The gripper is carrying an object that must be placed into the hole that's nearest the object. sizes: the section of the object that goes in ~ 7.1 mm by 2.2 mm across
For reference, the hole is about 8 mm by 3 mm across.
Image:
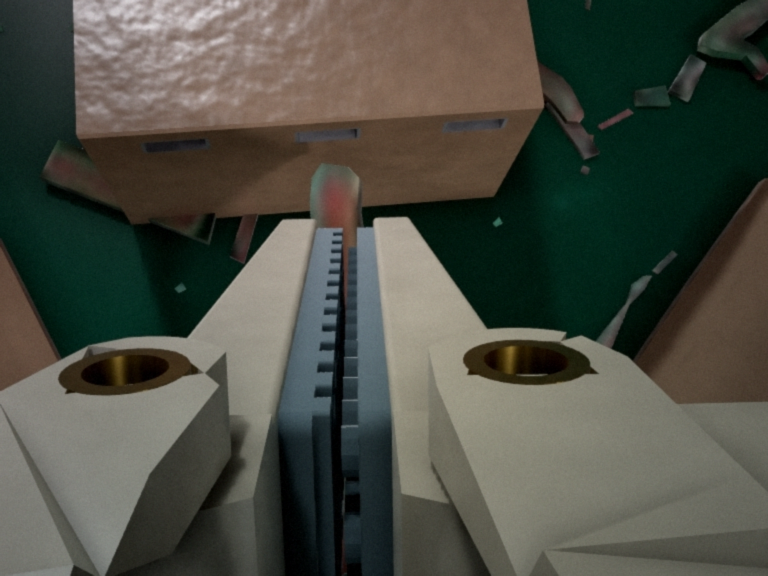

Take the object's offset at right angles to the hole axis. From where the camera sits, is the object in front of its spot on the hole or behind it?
in front
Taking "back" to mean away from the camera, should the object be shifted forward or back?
back
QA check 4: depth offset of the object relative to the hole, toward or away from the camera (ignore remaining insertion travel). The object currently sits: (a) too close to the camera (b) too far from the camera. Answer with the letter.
a
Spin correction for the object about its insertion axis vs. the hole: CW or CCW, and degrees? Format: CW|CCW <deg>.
CW 17.2
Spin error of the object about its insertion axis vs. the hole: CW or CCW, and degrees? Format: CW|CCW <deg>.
CCW 17.2
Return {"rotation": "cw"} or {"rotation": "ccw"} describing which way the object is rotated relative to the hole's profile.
{"rotation": "ccw"}
